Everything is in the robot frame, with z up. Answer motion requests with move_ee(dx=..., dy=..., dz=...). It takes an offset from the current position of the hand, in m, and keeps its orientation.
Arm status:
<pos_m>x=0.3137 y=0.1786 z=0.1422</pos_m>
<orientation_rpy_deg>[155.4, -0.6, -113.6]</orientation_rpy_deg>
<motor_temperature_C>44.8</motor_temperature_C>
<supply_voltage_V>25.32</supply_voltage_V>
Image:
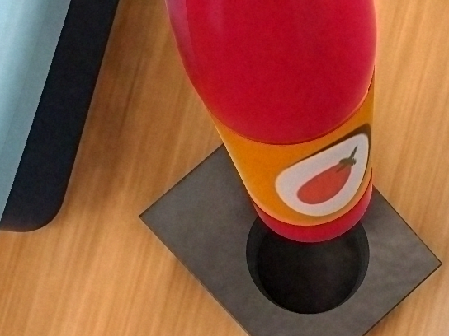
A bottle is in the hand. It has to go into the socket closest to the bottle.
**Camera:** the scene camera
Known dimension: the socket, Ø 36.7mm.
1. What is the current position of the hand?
x=0.3137 y=0.1786 z=0.1422

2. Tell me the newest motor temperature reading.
44.8 C

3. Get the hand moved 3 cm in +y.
move_ee(dx=0.0000, dy=0.0300, dz=0.0000)
